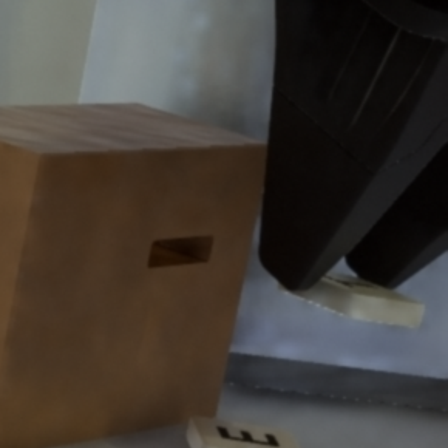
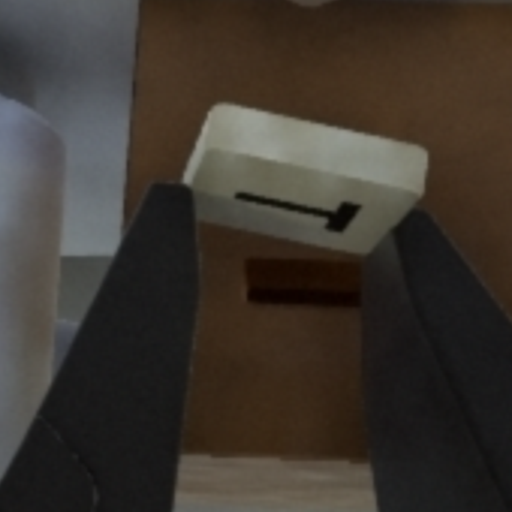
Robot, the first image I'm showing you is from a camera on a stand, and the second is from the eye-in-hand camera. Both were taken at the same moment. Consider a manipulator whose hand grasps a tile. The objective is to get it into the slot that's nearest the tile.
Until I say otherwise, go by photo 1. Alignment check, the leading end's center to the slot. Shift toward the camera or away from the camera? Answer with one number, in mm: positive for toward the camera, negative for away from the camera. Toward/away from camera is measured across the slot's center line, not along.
5.2
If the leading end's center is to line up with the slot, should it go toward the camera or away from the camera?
Toward
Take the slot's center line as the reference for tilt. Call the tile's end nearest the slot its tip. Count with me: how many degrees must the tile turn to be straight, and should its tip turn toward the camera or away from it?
12 degrees, toward the camera.
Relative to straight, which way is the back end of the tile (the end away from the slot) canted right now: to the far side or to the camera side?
Camera side
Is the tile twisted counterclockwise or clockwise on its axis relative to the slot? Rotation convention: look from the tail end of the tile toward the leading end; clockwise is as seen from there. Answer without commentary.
Clockwise
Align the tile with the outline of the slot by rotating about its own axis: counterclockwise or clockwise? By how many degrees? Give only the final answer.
Counterclockwise, 6°
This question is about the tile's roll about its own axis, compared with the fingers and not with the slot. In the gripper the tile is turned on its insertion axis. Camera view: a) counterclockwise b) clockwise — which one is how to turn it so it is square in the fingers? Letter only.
a
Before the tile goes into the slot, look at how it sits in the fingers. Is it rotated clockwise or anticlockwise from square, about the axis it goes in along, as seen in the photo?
It's rotated clockwise from square.
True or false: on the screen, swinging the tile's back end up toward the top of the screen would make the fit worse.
False
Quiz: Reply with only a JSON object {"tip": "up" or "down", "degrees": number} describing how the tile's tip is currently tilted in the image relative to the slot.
{"tip": "up", "degrees": 2}
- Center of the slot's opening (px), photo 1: (181, 251)
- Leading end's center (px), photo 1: (312, 281)
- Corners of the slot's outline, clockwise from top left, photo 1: (152, 240), (214, 234), (209, 262), (146, 268)
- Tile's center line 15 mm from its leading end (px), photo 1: (372, 304)
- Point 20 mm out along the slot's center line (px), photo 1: (271, 281)
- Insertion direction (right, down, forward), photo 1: [-0.75, -0.28, 0.60]
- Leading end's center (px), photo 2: (277, 216)
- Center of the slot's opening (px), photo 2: (332, 283)
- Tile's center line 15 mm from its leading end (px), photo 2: (310, 163)
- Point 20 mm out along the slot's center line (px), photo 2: (336, 223)
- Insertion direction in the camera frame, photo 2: [0.04, 0.31, 0.95]
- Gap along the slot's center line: 24.8 mm
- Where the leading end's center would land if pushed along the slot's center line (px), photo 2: (280, 291)
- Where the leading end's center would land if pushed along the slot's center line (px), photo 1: (199, 243)
